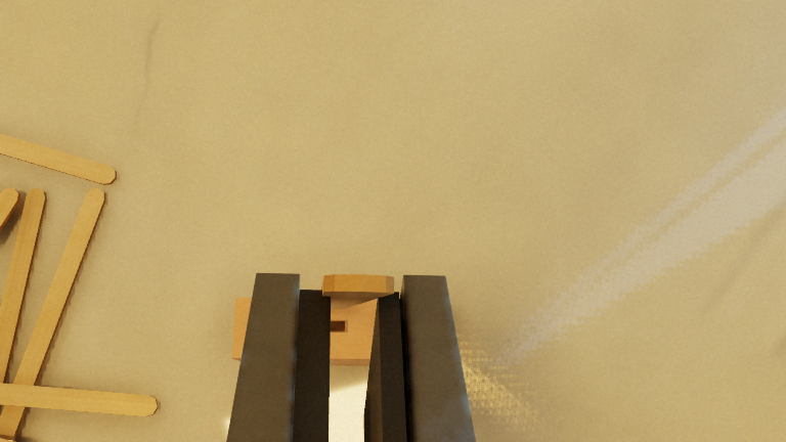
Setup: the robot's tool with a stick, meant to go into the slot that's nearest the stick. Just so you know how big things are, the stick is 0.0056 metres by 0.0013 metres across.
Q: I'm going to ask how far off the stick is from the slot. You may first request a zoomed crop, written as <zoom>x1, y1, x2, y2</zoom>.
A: <zoom>280, 260, 390, 370</zoom>
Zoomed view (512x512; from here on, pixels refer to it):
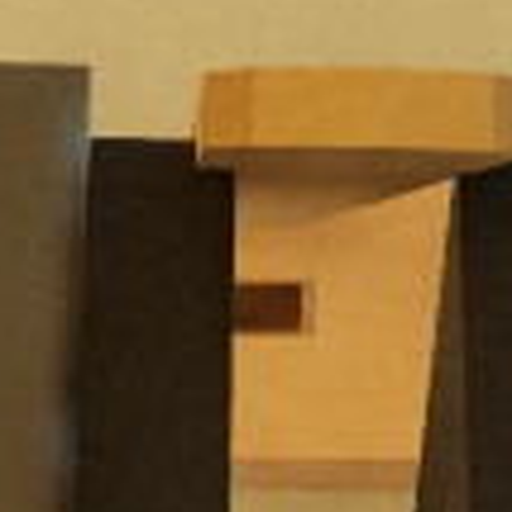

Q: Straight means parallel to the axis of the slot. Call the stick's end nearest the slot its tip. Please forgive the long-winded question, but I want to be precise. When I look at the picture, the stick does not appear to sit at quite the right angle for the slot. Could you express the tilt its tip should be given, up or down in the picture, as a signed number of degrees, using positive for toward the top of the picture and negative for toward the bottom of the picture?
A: -6.2°

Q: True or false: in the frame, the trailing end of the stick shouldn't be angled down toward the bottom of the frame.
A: True

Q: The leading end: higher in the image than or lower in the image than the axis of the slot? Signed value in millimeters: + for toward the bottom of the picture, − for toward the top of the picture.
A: -4.5

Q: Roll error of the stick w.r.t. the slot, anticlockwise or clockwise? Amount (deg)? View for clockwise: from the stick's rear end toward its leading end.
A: clockwise, 0.5°

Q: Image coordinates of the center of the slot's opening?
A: (235, 306)

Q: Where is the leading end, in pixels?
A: (233, 216)

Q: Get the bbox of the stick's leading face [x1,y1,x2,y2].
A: [189, 202, 278, 229]

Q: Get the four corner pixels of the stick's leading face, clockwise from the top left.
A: (190, 202), (278, 204), (277, 229), (189, 227)

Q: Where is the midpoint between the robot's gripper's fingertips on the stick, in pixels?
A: (310, 414)

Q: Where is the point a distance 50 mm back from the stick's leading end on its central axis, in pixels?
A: (255, 199)

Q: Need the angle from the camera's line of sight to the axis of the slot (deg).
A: 8.8°
